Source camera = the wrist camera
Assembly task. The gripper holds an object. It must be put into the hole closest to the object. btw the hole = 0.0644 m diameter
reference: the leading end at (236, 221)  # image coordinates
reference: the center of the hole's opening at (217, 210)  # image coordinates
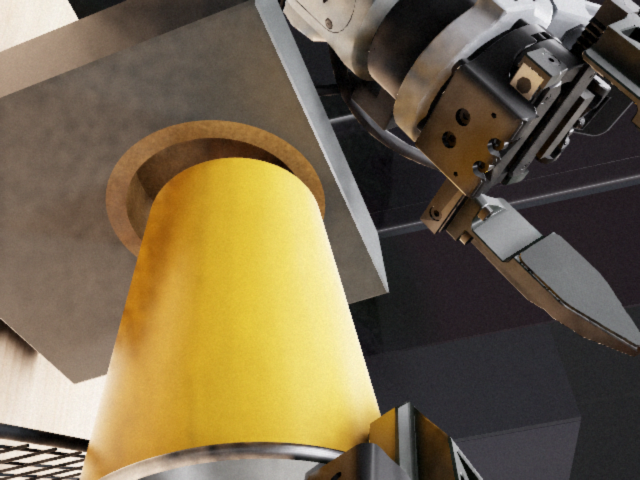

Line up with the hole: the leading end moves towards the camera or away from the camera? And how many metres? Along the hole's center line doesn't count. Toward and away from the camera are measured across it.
Away, 0.0034 m
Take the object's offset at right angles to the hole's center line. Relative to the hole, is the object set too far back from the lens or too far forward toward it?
Too far forward toward the lens, 3.4 mm.
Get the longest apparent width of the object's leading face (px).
166 px
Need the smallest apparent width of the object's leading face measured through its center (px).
122 px
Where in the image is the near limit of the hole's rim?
(219, 138)
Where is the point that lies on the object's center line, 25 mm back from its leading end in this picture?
(237, 272)
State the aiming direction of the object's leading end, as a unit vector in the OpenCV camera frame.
[-0.10, -0.70, 0.71]
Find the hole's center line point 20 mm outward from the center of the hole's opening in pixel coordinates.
(215, 249)
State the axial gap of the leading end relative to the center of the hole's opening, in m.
0.0088 m
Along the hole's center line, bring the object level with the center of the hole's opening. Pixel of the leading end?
(236, 204)
